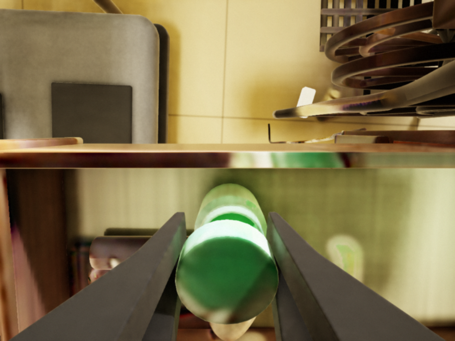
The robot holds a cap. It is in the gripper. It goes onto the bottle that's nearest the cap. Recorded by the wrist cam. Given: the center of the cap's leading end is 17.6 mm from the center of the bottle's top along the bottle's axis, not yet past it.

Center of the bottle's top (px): [231, 242]
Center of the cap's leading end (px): [226, 261]
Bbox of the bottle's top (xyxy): [197, 209, 264, 274]
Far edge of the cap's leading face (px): [227, 301]
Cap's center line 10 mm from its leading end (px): [226, 280]
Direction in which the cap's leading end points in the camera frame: [-0.01, -0.28, 0.96]
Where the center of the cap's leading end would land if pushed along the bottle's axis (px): [226, 242]
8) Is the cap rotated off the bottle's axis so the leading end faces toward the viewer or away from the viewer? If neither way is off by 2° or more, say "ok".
Toward
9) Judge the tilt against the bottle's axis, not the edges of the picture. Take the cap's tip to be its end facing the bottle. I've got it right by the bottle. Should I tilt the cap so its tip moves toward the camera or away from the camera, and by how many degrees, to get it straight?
Tip away from the camera, 9.5°
